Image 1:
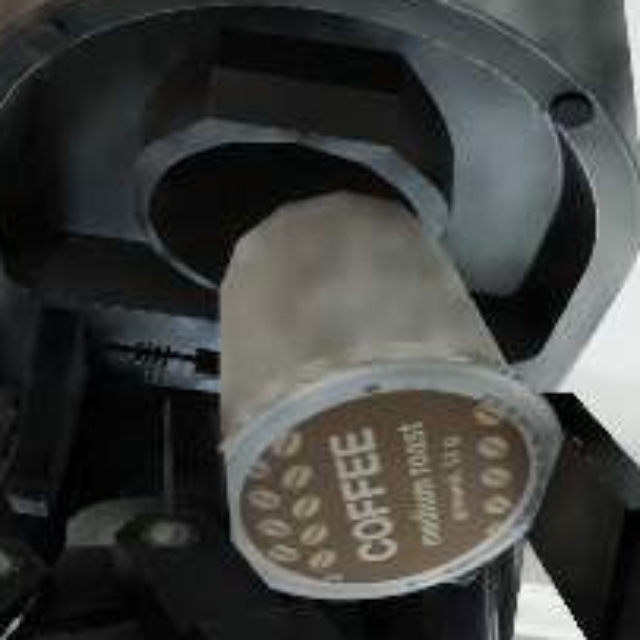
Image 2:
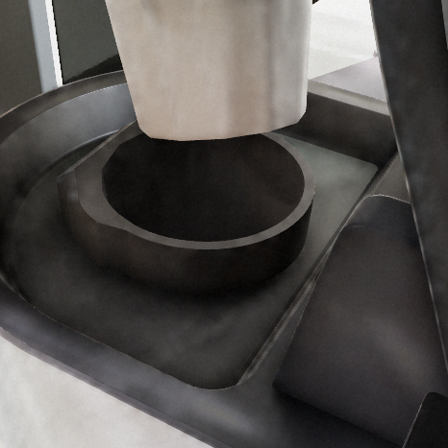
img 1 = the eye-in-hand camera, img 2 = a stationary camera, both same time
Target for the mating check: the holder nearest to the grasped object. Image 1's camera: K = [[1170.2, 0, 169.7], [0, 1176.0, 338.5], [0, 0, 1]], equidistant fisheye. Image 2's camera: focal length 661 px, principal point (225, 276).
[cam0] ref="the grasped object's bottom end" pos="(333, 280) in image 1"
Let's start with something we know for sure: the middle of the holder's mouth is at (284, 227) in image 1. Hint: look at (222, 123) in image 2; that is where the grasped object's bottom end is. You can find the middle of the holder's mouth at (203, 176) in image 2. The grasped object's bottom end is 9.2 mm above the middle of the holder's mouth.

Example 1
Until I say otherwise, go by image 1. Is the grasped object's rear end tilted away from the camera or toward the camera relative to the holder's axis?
toward
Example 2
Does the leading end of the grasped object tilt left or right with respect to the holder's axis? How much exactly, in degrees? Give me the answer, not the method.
left, 14°
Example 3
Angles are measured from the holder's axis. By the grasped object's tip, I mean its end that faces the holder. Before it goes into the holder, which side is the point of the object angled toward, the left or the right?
It's angled toward the left.
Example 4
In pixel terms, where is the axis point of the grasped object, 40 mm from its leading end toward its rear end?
(382, 471)
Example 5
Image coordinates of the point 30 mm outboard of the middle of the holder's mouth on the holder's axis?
(263, 386)
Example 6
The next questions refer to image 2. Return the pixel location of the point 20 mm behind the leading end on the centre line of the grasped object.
(214, 30)
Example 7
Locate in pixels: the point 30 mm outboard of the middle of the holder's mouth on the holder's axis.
(207, 49)
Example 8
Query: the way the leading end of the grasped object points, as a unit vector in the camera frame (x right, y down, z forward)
[0.09, 0.91, 0.39]
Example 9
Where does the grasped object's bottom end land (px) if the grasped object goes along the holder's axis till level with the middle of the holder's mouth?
(221, 158)
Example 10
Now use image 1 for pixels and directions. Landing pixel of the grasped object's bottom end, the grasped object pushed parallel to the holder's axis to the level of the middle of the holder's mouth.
(337, 234)
